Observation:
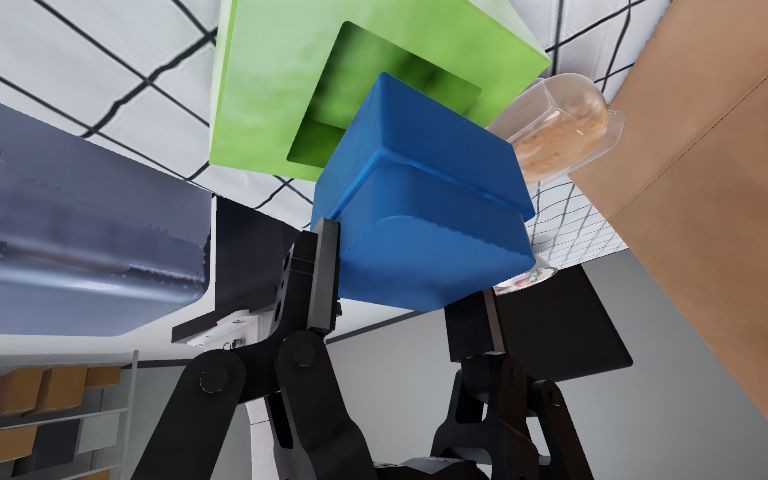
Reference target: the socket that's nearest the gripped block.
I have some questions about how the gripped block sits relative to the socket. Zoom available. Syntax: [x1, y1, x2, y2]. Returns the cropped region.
[150, 0, 550, 400]
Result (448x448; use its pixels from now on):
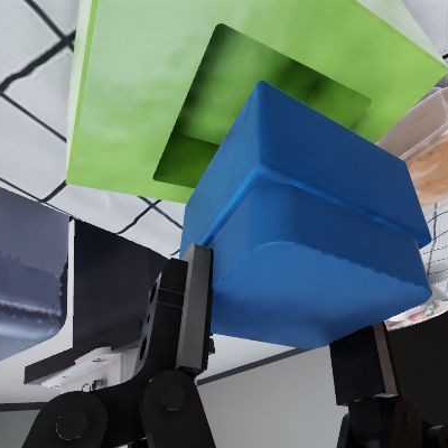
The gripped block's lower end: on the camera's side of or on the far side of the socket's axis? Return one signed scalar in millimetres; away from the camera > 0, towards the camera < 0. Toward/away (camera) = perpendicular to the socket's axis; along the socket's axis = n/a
+10.1
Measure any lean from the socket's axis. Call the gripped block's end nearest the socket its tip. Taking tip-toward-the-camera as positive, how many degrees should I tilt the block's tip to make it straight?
8 degrees
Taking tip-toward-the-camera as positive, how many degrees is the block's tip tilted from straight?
-8 degrees
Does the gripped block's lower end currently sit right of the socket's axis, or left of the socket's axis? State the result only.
right
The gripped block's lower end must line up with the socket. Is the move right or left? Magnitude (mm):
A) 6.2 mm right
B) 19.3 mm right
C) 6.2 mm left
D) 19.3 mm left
C
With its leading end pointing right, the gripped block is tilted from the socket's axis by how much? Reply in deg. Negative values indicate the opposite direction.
+10
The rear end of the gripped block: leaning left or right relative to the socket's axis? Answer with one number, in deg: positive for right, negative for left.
-10
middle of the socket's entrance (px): (258, 141)
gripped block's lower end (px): (288, 184)
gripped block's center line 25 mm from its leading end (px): (292, 235)
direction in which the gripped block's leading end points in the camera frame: [-0.02, -0.86, 0.51]
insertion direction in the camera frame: [-0.22, -0.88, 0.42]
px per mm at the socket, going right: 2.6
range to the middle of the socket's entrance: 14.2 cm
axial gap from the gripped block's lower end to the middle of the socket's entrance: 16.7 mm
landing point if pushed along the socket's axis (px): (278, 153)
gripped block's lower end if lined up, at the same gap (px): (267, 174)
